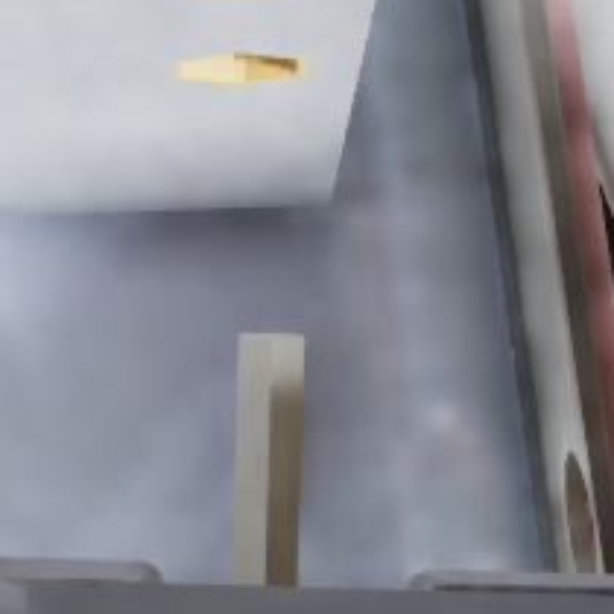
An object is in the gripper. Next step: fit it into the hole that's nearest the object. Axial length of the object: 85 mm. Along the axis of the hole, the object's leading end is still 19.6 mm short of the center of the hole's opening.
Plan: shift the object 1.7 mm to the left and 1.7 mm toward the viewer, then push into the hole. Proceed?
No. That move goes the wrong way. Tilt the object's tail end 4 deg to the right and 12 deg toward the viewer, pivoting on its leading end. Move the object 1.7 mm to the left and 1.7 mm away from the viewer. Then guide it straight in.
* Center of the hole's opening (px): [240, 68]
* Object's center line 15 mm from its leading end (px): [263, 542]
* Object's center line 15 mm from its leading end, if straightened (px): [278, 545]
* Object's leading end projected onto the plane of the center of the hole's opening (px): [263, 62]
